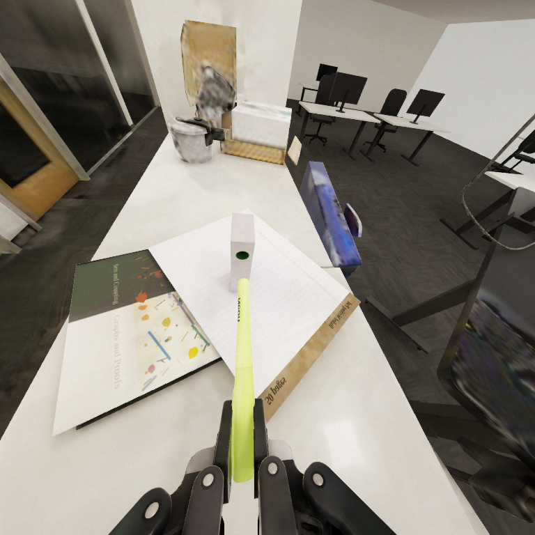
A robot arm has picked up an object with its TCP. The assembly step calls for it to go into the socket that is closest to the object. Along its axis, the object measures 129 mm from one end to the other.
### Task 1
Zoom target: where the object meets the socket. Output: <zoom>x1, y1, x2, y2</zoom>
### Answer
<zoom>190, 230, 290, 330</zoom>
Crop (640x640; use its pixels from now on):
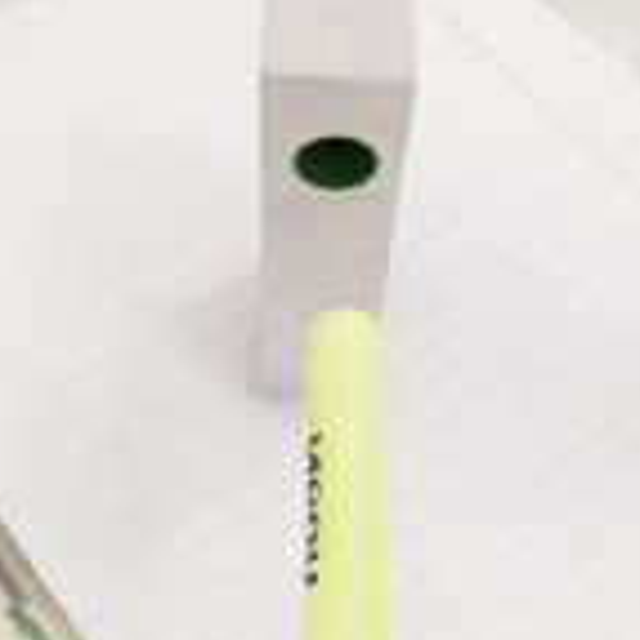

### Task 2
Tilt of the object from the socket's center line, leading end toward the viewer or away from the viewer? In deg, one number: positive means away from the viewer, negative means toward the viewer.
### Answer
0

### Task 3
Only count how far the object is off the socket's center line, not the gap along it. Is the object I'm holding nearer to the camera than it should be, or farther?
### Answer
It's farther than it should be.

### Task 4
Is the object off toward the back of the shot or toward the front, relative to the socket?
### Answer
Toward the back

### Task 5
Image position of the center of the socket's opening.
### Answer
[336, 163]

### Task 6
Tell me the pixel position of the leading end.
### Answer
[342, 321]

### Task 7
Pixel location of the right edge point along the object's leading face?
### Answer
[376, 321]

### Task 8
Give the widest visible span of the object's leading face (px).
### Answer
67

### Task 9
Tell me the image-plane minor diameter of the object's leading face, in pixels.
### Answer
35

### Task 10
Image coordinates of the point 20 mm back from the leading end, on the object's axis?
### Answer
[342, 437]

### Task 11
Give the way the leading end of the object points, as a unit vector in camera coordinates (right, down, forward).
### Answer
[-0.08, -0.80, 0.59]

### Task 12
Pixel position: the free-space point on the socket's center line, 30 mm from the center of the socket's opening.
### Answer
[336, 312]

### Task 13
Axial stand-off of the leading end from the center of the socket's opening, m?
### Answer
0.029 m

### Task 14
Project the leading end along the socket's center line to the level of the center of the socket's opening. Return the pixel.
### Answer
[342, 179]

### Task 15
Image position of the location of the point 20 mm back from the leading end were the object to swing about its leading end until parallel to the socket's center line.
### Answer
[343, 437]
